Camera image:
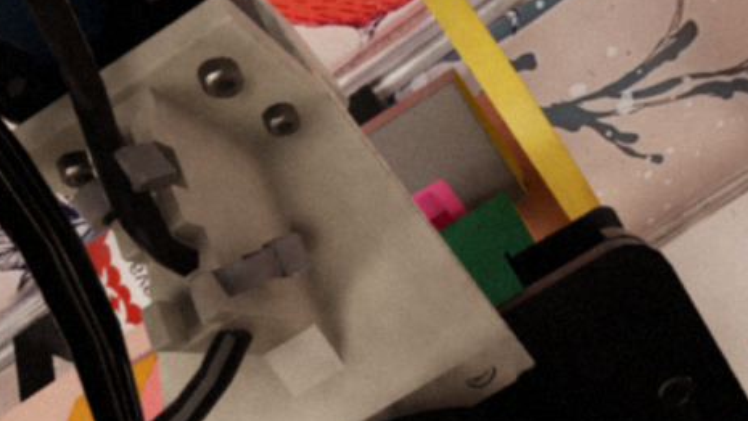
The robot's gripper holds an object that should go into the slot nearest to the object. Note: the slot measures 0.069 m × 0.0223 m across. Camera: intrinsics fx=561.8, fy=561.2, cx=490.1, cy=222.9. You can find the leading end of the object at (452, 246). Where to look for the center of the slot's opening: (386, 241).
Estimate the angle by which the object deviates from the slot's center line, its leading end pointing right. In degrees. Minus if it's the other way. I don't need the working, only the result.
-4
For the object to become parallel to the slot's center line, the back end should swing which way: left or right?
Left
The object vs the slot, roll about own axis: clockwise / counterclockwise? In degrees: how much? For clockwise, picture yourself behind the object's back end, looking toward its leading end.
1 degree clockwise
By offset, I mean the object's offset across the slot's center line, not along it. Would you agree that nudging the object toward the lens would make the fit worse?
Yes
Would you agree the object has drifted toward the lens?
Yes
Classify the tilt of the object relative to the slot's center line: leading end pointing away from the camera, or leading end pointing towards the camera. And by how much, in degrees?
5 degrees away
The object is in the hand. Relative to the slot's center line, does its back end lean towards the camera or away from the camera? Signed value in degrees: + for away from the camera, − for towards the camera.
-5
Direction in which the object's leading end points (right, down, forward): [-0.14, -0.35, 0.92]
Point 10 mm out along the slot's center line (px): (384, 251)
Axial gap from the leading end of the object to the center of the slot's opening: 24.0 mm
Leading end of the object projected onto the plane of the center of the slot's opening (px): (453, 223)
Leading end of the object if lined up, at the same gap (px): (380, 265)
